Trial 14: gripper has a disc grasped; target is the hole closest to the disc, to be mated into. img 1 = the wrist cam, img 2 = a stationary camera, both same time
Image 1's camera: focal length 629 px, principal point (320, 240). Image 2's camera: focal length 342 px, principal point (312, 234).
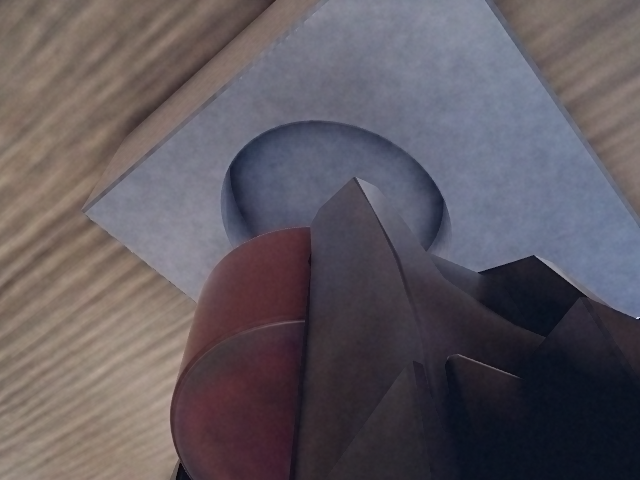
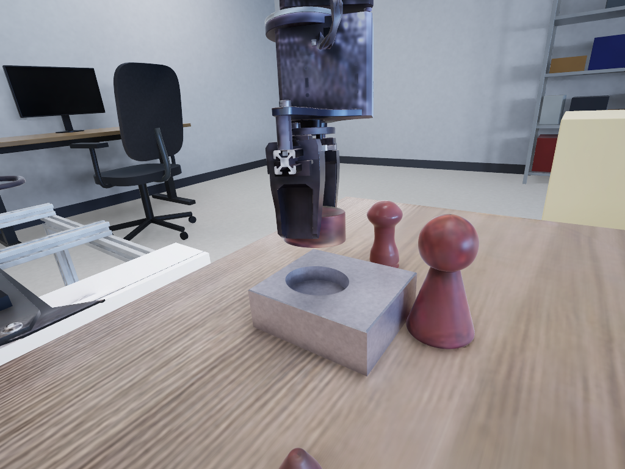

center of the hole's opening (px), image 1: (337, 230)
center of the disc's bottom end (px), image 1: (336, 347)
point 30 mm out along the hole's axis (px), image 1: (336, 361)
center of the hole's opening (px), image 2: (316, 279)
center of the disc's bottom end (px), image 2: (314, 239)
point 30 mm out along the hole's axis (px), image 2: (314, 236)
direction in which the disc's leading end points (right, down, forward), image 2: [0.03, 0.96, 0.27]
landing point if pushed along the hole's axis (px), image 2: (316, 279)
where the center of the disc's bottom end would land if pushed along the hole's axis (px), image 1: (337, 229)
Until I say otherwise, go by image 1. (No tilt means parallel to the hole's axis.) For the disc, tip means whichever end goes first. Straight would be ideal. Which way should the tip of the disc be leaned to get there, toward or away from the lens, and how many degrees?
Toward the lens, 5°
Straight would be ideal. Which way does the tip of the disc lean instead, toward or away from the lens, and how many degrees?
Away from the lens, 5°
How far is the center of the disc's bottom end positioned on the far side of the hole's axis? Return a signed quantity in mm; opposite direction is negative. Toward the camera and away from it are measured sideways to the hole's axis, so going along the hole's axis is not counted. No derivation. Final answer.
-0.2
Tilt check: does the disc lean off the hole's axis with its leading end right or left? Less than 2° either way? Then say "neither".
left
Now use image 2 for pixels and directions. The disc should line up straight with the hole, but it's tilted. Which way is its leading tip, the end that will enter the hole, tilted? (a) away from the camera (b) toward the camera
b
